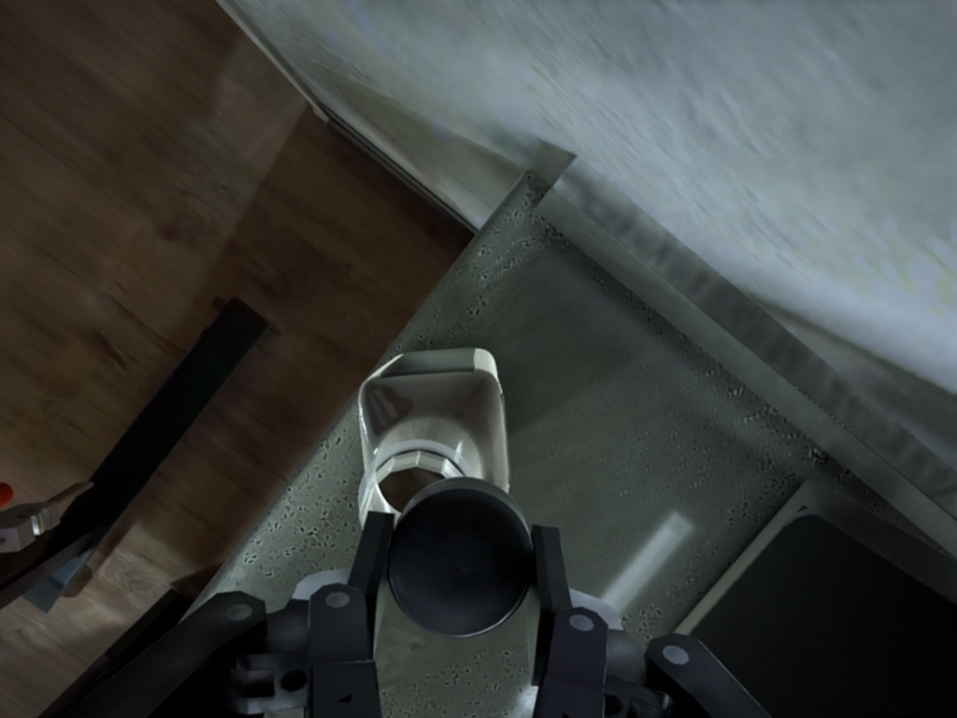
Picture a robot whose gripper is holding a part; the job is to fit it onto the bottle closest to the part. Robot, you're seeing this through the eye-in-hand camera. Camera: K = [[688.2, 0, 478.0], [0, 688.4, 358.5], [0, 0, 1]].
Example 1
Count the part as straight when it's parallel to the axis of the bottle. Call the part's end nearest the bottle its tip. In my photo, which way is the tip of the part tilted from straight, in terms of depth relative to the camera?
Away from the camera
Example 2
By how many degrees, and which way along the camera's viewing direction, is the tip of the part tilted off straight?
5° away from the camera
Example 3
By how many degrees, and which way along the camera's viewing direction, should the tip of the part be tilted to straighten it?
5° toward the camera
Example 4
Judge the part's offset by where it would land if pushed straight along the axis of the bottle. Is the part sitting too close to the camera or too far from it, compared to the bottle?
Too far
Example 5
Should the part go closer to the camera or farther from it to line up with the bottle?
Closer
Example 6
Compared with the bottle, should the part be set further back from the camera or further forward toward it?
Further forward
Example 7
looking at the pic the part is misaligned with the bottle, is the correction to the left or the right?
to the left
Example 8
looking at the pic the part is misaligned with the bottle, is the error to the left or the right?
to the right
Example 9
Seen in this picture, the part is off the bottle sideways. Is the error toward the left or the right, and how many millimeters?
Toward the right, 14.4 mm
